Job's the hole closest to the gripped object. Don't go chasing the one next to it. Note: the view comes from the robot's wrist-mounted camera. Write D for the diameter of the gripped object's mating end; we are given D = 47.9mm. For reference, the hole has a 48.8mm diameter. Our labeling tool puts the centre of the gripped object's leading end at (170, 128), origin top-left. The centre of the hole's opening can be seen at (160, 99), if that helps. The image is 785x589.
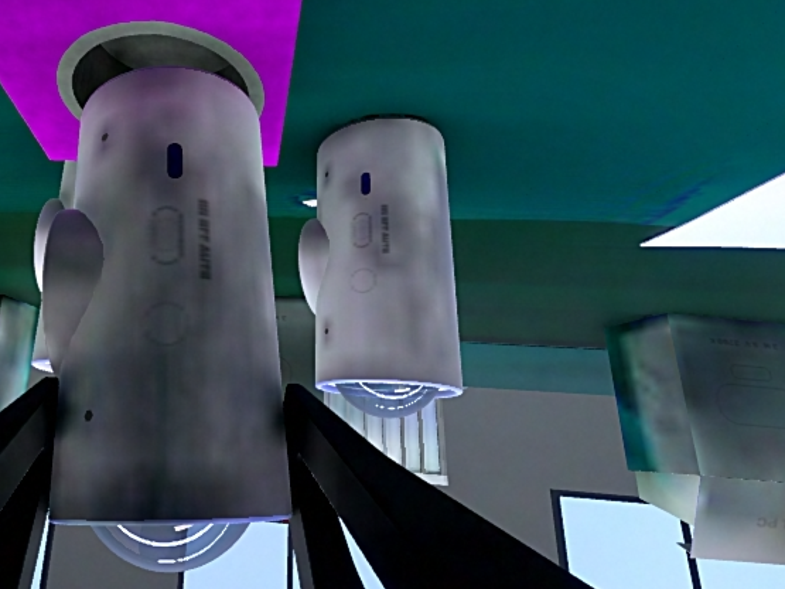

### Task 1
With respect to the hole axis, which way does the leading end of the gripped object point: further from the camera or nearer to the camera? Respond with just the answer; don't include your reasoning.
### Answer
Further
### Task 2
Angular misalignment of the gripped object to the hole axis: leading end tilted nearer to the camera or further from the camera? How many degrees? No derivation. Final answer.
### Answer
Further, 6 deg
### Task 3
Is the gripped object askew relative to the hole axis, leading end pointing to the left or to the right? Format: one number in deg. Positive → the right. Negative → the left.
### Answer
-5
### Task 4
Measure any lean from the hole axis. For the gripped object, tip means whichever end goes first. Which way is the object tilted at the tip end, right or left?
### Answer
Left
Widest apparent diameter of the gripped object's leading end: 177 px
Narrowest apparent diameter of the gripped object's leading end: 116 px
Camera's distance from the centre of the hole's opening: 15.2 cm
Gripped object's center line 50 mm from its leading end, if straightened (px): (152, 307)
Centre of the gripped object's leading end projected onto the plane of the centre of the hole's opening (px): (173, 101)
